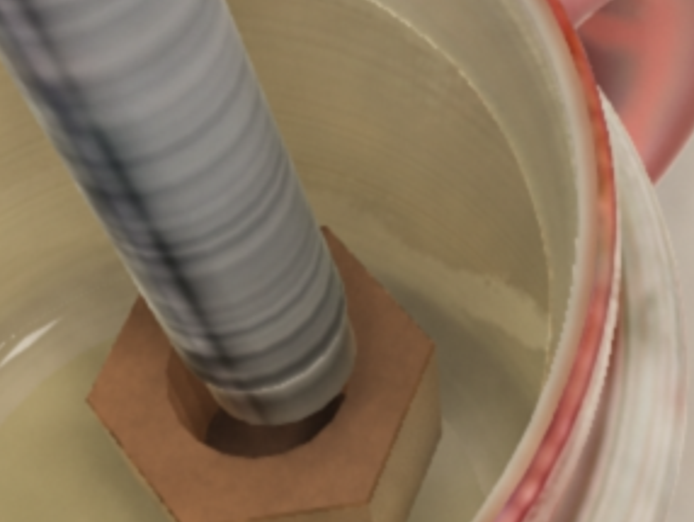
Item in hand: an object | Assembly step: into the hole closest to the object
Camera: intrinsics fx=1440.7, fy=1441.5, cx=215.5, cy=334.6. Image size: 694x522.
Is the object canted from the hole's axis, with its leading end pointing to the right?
Yes
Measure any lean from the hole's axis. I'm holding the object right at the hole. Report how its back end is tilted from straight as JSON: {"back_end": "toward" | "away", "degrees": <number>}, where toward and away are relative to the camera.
{"back_end": "away", "degrees": 12}
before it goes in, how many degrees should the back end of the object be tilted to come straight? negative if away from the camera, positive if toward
+12°
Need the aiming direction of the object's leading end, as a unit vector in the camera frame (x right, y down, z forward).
[0.31, 0.56, 0.77]
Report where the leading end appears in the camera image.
(286, 368)
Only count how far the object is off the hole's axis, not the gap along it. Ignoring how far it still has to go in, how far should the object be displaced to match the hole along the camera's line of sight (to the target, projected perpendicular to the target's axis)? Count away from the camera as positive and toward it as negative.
+1.8 mm
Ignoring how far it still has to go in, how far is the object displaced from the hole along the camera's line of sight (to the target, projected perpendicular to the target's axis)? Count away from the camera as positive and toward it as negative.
-1.8 mm
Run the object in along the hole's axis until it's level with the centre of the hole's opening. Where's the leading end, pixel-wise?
(288, 376)
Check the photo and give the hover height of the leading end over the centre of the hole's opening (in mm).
2.0
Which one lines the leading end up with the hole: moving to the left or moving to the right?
Left
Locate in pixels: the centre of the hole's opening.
(257, 370)
